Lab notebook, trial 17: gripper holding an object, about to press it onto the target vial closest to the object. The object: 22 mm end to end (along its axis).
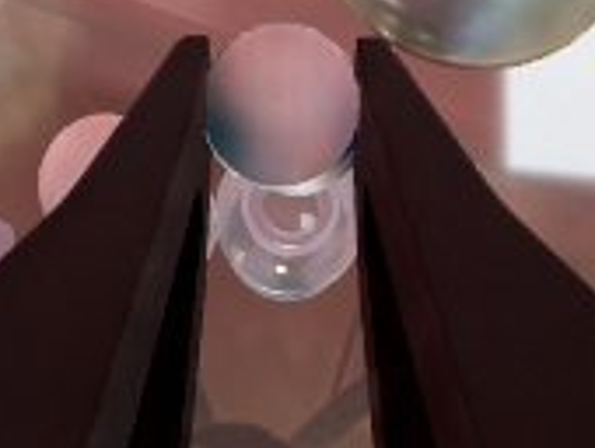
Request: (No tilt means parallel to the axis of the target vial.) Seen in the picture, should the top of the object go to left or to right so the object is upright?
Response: right
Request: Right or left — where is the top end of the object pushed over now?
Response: It is pushed over to the left.
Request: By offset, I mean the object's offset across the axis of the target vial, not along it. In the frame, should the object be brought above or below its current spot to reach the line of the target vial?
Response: Below
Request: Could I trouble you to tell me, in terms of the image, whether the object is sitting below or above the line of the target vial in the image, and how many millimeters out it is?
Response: Above, 6.4 mm
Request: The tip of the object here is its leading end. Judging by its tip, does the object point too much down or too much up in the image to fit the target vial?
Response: up
